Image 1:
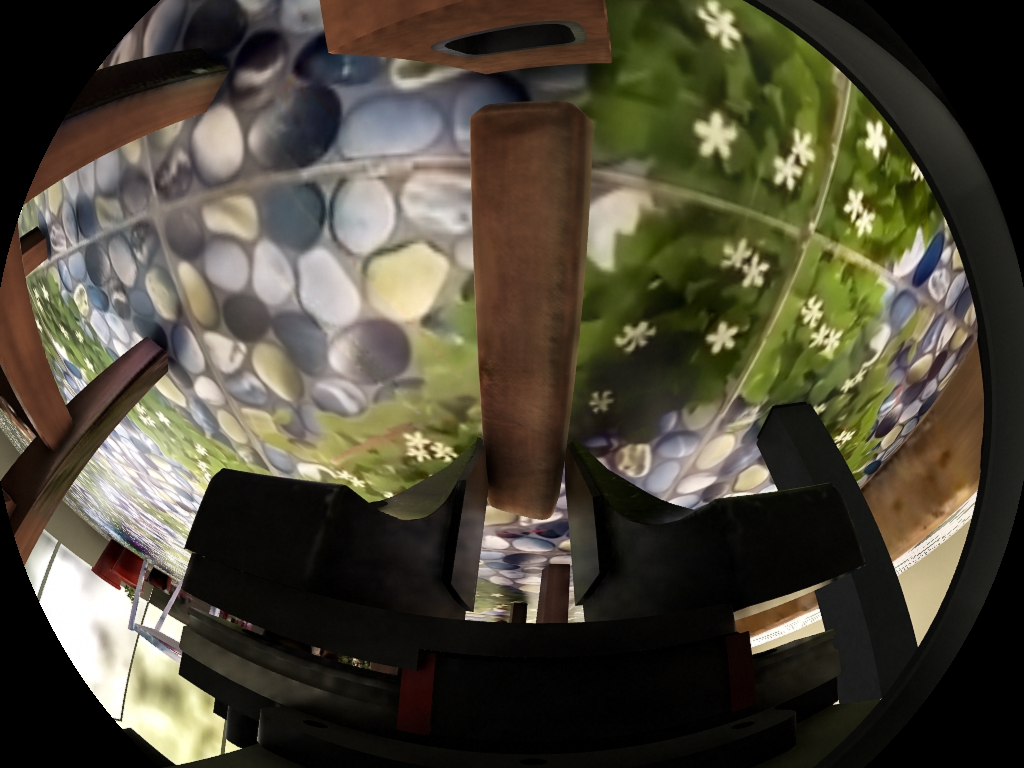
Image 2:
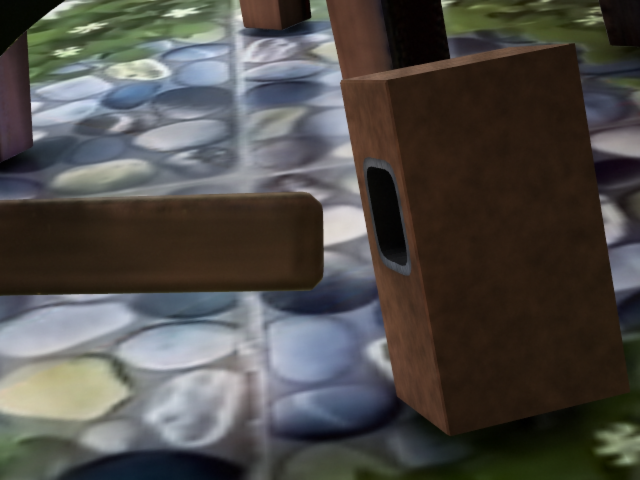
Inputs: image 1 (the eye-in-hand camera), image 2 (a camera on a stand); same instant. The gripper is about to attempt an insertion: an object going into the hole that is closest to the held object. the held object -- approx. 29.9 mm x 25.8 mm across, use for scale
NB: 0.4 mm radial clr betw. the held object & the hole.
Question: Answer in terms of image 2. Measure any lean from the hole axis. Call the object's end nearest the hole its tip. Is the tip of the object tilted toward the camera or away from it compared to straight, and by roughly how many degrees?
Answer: Toward the camera, 3.0°
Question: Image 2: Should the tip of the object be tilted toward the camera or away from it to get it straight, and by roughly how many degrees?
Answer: Away from the camera, 3.0°
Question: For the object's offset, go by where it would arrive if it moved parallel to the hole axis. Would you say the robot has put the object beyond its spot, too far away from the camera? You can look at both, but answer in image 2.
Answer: No
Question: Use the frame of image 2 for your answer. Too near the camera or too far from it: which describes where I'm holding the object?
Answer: Too near the camera.
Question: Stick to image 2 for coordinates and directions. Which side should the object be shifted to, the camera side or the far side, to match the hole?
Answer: The far side, 2.3 mm.
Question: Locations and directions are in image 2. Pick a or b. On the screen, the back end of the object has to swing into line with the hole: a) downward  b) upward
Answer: a
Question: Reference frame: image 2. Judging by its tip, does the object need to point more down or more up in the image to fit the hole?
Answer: up
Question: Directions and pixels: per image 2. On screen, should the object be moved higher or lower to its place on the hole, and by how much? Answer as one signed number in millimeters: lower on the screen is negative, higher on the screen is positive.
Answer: +2.6 mm
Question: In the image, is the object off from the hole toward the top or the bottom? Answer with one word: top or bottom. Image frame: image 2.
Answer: bottom
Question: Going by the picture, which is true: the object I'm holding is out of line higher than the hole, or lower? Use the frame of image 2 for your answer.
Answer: lower
